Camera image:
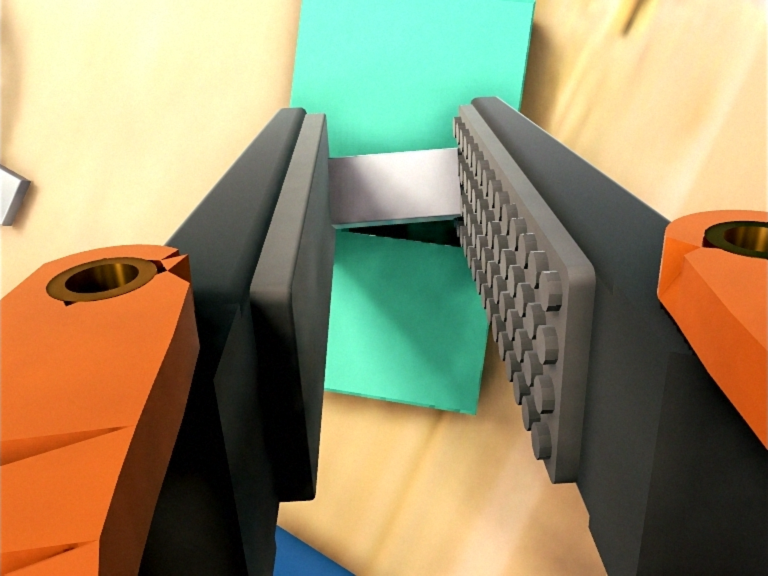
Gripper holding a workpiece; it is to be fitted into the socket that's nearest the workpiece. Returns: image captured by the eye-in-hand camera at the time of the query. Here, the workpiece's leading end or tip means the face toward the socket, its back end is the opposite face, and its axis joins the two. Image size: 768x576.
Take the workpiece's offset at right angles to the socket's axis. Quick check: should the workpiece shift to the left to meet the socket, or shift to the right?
It should shift to the right.

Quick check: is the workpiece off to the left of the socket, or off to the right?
It's off to the left.

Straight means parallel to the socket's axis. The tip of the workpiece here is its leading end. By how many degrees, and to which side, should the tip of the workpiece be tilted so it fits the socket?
8.8° to the right

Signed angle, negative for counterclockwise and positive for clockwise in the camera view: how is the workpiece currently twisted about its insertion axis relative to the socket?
-12.2°

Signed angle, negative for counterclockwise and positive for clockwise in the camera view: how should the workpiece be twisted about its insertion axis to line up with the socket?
12.2°

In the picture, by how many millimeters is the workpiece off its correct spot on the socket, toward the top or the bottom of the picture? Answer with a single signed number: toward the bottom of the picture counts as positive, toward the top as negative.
-2 mm

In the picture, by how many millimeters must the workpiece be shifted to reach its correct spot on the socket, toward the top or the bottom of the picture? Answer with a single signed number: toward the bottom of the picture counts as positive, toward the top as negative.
+2 mm

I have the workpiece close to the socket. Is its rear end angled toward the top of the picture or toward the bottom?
Top
